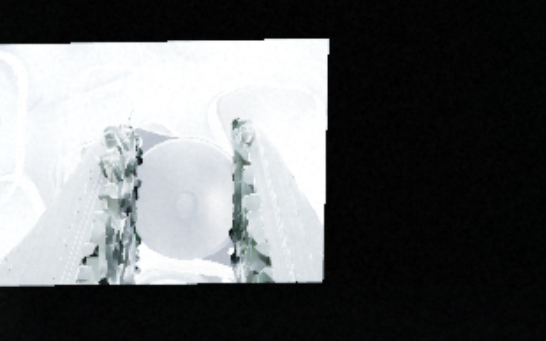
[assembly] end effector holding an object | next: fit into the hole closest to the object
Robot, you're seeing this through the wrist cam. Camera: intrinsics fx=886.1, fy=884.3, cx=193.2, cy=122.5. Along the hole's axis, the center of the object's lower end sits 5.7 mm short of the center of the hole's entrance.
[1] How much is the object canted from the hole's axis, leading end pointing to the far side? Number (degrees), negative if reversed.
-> 9.4
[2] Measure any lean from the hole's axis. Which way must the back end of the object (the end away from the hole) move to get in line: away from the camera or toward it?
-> Away from the camera
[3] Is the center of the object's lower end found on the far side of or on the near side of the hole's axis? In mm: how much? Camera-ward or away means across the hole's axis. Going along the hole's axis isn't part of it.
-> 4 mm to the far side
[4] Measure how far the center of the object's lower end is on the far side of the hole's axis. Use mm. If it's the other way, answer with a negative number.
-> 4
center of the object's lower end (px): [185, 195]
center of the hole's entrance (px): [191, 158]
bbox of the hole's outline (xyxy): [58, 63, 332, 250]
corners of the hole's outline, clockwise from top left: [67, 63], [332, 92], [311, 250], [58, 220]
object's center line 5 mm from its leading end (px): [185, 201]
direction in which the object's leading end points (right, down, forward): [0.00, -0.09, 1.00]
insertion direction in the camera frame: [0.09, -0.23, 0.97]
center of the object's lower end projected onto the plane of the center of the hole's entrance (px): [189, 184]
